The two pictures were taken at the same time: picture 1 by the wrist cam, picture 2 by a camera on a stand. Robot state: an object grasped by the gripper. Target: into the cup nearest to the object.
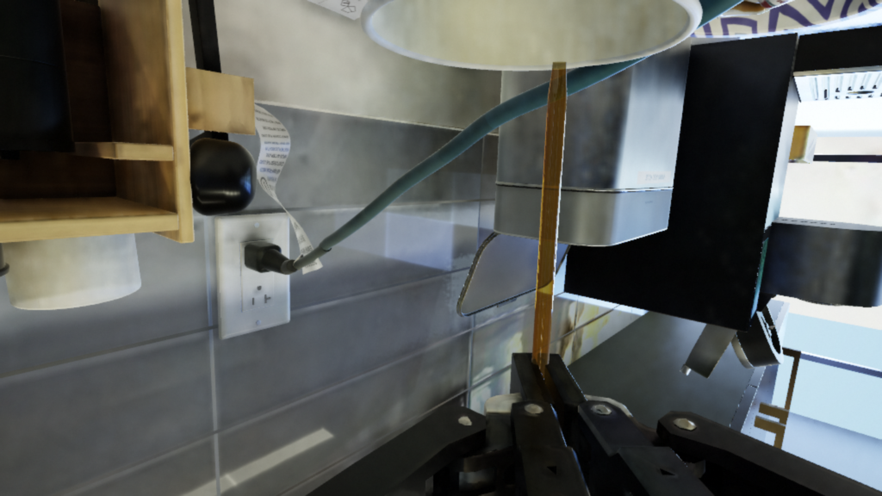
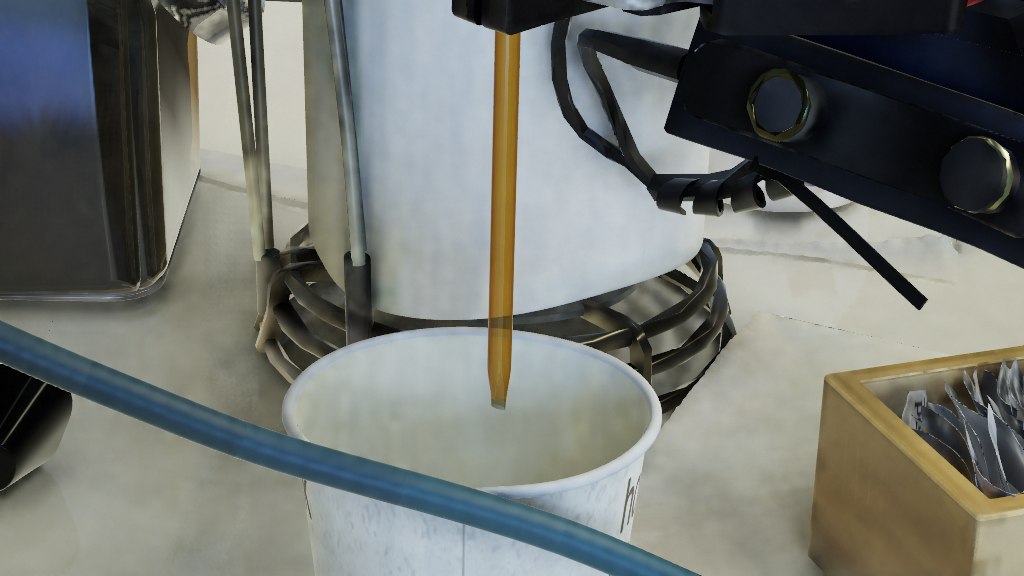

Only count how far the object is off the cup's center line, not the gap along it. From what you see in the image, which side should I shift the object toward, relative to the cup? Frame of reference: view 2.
The left

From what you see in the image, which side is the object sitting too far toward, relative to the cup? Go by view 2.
The right
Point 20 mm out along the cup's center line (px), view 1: (515, 111)
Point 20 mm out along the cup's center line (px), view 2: (473, 326)
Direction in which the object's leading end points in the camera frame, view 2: [-0.02, 0.90, 0.43]
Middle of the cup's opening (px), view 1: (520, 37)
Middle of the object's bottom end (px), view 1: (559, 62)
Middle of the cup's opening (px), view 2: (472, 404)

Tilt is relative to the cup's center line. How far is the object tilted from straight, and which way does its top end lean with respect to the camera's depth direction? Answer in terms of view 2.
2 degrees, top end toward the camera
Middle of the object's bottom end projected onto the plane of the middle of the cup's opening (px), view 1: (561, 43)

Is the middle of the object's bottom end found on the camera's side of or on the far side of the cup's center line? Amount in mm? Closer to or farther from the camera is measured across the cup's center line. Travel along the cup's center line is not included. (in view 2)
Camera's side, 11.6 mm

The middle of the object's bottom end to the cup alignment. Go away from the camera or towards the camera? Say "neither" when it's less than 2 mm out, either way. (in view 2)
Away
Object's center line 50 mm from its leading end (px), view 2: (503, 208)
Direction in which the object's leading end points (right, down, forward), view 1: [0.02, -0.98, -0.20]
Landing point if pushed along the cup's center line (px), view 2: (497, 427)
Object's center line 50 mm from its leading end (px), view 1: (548, 231)
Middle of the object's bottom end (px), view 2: (498, 407)

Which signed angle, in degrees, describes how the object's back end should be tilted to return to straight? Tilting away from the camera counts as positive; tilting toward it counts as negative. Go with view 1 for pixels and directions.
-2°

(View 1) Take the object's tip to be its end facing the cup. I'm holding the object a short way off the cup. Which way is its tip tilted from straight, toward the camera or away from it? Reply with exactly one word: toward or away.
toward

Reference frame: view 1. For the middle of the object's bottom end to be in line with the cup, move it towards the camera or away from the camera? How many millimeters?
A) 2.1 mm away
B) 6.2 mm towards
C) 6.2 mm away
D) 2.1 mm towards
B

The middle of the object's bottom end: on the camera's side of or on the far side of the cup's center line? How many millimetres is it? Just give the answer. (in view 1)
Far side, 6.2 mm
